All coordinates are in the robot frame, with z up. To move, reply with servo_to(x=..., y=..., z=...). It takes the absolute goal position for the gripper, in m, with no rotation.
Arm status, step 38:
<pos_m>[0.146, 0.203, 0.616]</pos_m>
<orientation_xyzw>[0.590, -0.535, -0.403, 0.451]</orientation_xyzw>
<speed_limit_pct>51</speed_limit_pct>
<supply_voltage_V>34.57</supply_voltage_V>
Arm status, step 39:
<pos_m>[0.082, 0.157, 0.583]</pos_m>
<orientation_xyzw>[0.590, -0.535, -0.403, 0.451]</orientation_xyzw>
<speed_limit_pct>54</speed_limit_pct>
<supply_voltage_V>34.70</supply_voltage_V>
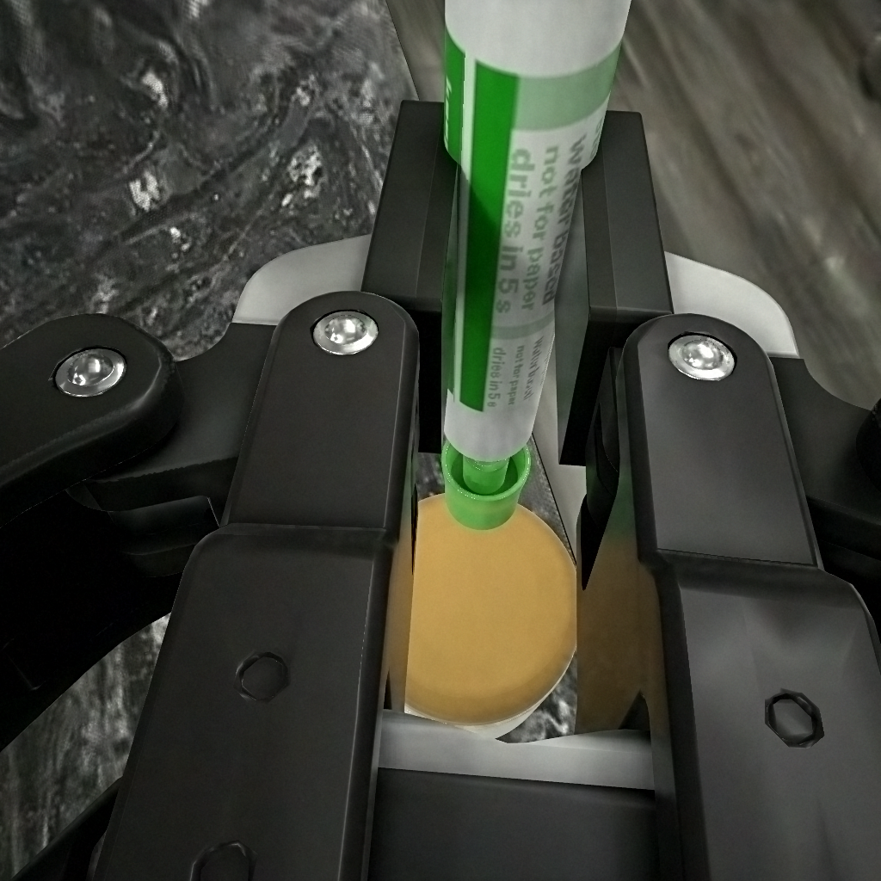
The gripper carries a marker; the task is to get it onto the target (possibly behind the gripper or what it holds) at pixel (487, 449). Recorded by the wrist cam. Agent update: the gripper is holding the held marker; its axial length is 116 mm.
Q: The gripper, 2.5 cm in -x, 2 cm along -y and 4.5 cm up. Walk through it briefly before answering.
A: Now at [0.082, 0.157, 0.583]
Move by [-0.025, -0.020, 0.045]
x: 0.082 - 0.025 = 0.057
y: 0.157 - 0.020 = 0.137
z: 0.583 + 0.045 = 0.628
So: servo_to(x=0.057, y=0.137, z=0.628)
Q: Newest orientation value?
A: [0.590, -0.535, -0.403, 0.451]
